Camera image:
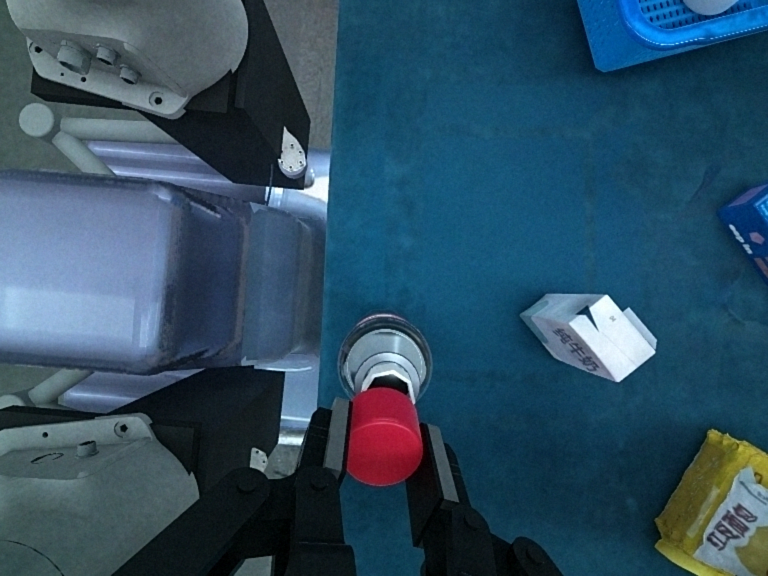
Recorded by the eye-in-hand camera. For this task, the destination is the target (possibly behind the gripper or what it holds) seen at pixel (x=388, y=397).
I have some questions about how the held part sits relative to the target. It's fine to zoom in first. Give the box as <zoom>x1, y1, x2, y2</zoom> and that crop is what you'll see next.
<zoom>310, 350, 450, 490</zoom>
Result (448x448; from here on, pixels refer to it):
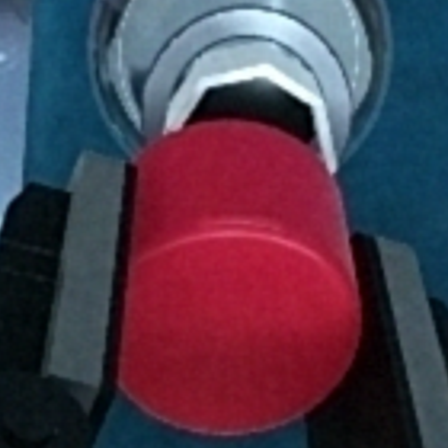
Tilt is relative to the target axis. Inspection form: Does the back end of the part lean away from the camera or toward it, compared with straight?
The back end leans 18.6° away from the camera.
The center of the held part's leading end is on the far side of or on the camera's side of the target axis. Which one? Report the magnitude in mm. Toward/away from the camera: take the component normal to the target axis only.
far side, 4.4 mm
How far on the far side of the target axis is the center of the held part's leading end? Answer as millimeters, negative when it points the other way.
4.4
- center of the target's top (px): (250, 151)
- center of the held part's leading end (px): (226, 221)
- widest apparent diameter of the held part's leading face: 234 px
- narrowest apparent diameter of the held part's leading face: 196 px
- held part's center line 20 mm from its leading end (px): (230, 335)
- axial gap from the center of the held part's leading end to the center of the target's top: 15.7 mm
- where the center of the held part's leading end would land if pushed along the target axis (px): (225, 183)
